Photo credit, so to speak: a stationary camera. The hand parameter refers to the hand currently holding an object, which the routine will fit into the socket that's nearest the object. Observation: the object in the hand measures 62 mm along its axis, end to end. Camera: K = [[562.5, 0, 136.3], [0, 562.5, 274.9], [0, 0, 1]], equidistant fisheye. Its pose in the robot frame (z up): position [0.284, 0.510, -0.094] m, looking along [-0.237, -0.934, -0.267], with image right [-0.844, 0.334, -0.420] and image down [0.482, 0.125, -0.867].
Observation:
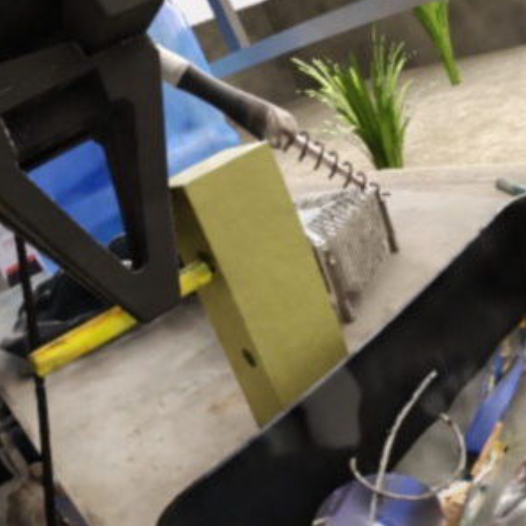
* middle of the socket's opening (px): (206, 262)
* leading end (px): (205, 269)
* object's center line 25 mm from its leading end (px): (138, 307)
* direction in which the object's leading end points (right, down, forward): [0.85, -0.47, 0.25]
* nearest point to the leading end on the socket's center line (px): (201, 265)
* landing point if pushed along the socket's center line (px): (210, 266)
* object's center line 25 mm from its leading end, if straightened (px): (139, 308)
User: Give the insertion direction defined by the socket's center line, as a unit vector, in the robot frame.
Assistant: [-1.00, -0.02, 0.00]
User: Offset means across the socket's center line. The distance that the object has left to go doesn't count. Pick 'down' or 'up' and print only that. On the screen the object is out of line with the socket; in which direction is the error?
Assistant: down
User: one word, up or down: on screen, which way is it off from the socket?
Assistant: down
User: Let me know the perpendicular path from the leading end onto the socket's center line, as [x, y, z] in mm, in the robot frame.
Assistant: [0.0, -1.9, 1.3]
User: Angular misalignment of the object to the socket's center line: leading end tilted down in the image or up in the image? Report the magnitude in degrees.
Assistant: down, 1°
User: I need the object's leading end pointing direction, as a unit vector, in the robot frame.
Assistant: [-1.00, -0.01, -0.02]
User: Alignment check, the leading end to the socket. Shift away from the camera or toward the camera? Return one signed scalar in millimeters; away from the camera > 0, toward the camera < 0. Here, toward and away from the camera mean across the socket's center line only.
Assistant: 1.4
